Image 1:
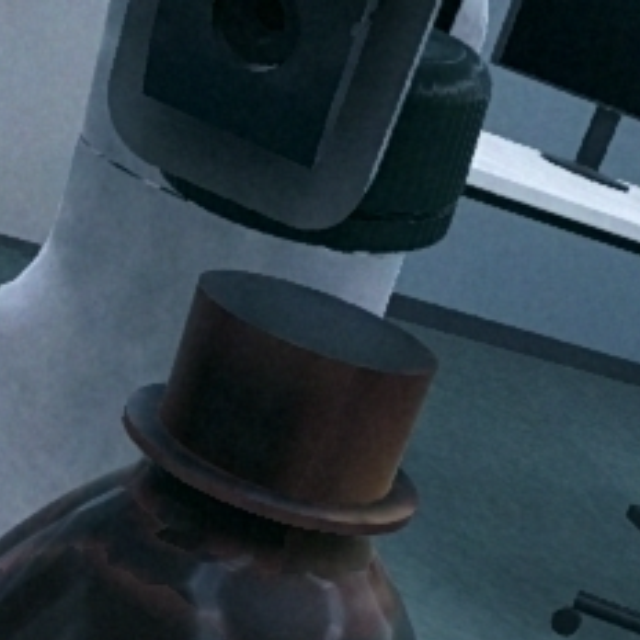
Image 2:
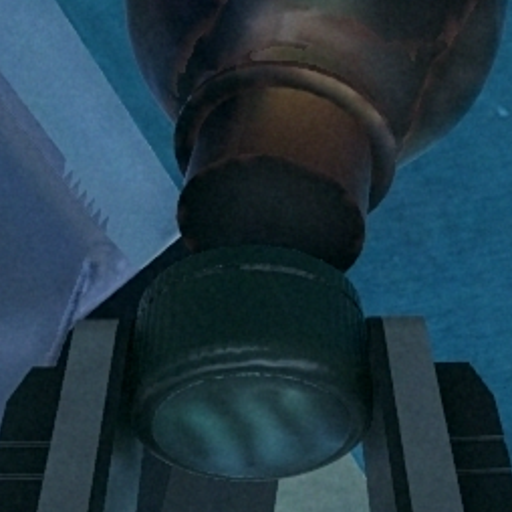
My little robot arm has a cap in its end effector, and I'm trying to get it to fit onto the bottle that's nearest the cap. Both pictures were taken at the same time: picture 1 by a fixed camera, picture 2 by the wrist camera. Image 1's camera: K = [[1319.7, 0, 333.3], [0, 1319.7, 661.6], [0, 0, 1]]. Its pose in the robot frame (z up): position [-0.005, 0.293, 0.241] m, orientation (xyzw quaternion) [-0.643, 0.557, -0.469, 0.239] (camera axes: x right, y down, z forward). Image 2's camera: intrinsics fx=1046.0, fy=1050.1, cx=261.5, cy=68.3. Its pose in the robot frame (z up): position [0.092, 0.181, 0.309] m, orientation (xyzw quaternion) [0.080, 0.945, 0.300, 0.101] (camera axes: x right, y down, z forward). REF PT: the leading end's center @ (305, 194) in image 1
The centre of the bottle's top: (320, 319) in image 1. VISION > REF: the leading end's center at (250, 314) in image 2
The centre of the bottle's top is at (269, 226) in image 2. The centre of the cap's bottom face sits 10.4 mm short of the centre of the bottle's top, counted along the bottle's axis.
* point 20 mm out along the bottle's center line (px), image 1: (392, 115)
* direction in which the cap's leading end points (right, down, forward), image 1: [-0.22, 0.79, 0.58]
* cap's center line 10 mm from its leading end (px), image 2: (251, 384)
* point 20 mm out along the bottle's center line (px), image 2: (246, 347)
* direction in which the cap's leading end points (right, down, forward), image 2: [-0.01, -0.67, 0.74]
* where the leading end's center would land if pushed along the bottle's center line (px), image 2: (262, 255)
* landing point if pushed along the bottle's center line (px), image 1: (271, 297)

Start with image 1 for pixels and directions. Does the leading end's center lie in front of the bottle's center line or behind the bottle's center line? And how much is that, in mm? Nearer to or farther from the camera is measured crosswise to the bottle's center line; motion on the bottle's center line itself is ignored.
1.5 mm behind

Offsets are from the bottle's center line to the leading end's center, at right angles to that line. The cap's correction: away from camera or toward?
Toward the camera.

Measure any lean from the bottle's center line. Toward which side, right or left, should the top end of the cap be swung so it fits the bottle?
right

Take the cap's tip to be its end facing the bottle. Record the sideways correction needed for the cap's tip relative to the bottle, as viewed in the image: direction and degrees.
Left, 7°

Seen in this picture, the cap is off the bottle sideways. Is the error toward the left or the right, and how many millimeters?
Toward the left, 5.3 mm

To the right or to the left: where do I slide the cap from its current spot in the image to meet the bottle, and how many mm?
To the right, 5.3 mm

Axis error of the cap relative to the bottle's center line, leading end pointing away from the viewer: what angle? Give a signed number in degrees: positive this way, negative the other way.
8
